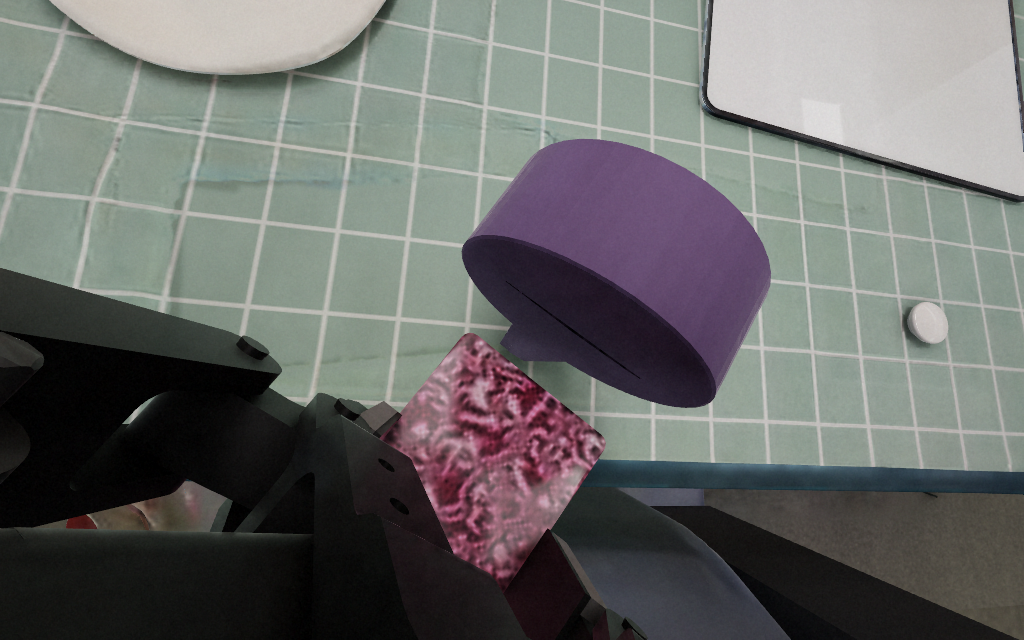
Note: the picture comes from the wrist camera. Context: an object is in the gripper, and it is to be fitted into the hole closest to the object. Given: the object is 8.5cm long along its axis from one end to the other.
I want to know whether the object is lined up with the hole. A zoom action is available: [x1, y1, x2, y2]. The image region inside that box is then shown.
[350, 200, 730, 580]
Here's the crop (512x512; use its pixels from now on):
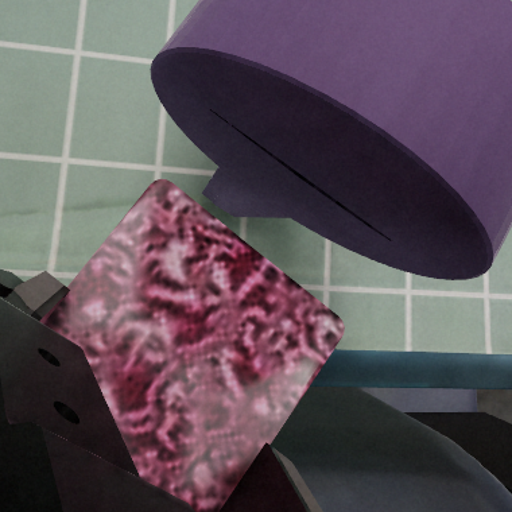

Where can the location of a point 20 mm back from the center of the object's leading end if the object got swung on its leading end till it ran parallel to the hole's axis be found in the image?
(206, 326)

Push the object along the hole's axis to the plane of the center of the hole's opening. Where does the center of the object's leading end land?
(304, 172)

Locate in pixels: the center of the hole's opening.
(301, 177)

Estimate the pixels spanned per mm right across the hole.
4.1

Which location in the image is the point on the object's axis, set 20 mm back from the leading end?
(201, 321)

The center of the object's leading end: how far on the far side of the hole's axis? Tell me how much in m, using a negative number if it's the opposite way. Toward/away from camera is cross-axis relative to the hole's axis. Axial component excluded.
-0.0047

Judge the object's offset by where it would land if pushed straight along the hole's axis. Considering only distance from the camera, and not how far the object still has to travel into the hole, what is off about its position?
It is too close to the camera

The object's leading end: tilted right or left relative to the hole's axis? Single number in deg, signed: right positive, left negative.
4

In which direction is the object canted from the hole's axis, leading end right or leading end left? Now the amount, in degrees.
right, 4°

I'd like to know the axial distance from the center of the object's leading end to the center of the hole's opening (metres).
0.0218 m

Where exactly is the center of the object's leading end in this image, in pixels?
(255, 249)

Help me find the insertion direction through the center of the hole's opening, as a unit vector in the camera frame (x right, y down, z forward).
[0.55, -0.80, 0.24]

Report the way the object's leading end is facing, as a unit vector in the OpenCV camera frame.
[0.61, -0.77, 0.17]

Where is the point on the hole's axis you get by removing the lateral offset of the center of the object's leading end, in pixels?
(253, 251)

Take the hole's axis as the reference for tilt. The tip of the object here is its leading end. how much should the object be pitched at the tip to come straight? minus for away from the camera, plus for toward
-3°

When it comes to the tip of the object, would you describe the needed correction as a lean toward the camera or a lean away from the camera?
Away

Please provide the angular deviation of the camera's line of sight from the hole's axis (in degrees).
73°
